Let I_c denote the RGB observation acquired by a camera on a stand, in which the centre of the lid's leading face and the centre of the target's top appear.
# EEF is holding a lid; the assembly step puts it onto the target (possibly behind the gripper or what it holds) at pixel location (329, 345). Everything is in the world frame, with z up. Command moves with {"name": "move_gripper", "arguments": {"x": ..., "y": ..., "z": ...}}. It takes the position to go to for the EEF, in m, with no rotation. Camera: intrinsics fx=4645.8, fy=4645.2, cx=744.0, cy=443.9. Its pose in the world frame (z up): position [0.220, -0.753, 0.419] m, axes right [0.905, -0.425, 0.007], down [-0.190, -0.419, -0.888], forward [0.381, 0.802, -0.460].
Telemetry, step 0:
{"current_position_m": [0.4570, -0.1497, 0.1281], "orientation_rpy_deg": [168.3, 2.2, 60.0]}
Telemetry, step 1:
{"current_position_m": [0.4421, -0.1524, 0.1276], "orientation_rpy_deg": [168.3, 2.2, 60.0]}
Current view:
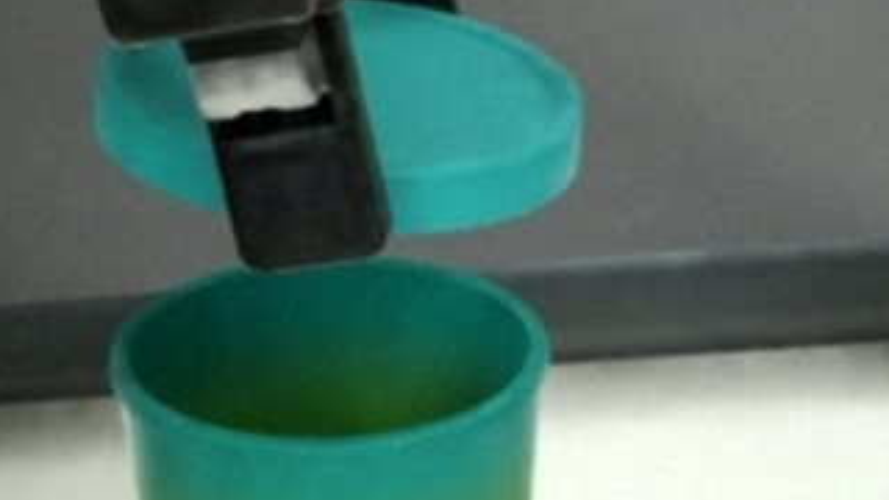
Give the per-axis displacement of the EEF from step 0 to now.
[-0.0149, -0.0027, -0.0005]

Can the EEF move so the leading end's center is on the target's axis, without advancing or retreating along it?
{"name": "move_gripper", "arguments": {"x": 0.4386, "y": -0.1555, "z": 0.1276}}

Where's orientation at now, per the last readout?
[168.3, 2.2, 60.0]
